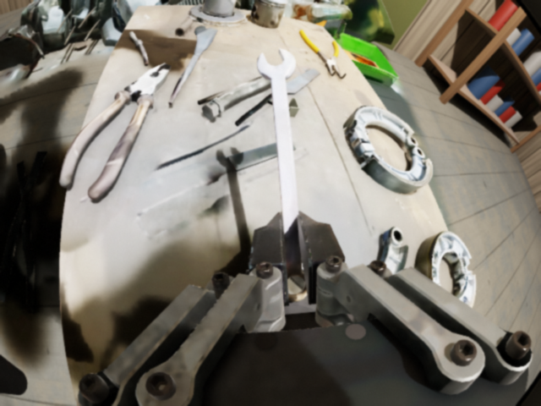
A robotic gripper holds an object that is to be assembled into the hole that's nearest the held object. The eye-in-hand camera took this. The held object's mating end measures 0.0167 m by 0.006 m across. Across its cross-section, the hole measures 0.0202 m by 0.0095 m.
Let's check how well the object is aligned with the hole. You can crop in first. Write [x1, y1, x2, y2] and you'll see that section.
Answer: [230, 200, 370, 340]
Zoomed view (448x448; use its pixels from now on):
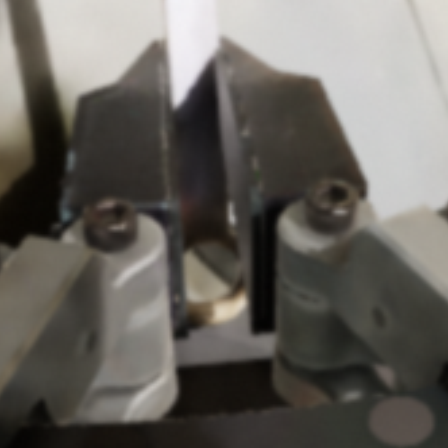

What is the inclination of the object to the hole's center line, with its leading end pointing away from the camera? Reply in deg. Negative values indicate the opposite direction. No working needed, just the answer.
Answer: 0.5

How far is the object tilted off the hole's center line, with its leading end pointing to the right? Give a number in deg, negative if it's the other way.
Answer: -1.0

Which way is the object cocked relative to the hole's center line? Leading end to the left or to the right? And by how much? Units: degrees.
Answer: Left, 1.0 degrees
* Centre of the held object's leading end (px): (207, 320)
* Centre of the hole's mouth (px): (206, 318)
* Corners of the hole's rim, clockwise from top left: (147, 315), (262, 305), (269, 321), (146, 332)
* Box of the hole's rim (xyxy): [146, 305, 269, 332]
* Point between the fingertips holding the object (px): (188, 49)
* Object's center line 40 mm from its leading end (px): (193, 83)
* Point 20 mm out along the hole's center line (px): (198, 205)
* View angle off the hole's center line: 71.5 degrees
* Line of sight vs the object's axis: 70.8 degrees
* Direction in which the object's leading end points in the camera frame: [0.06, 1.00, -0.07]
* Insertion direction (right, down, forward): [0.08, 0.99, -0.08]
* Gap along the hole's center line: 0.3 mm
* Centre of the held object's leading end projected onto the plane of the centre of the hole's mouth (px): (207, 322)
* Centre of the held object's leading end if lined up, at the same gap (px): (206, 317)
